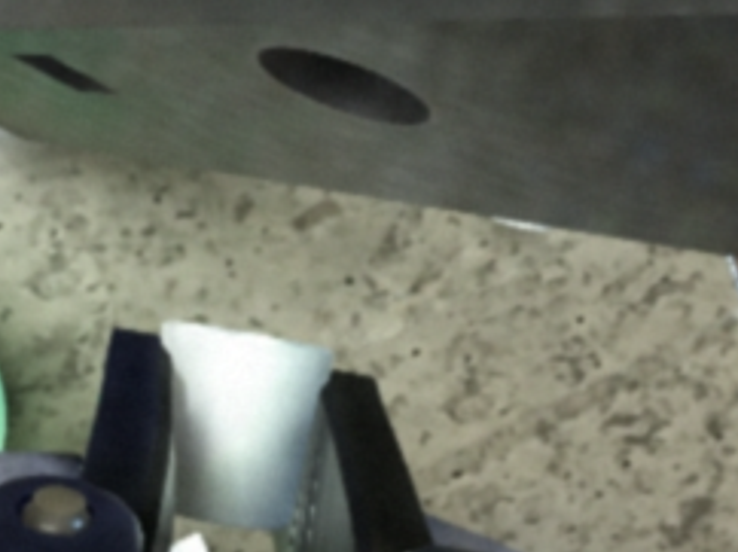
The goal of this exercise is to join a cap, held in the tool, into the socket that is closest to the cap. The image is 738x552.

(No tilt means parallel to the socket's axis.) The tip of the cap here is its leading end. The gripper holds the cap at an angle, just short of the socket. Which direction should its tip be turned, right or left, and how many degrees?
Right, 10.4 degrees
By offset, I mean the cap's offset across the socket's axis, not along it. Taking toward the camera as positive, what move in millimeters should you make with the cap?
2.6 mm
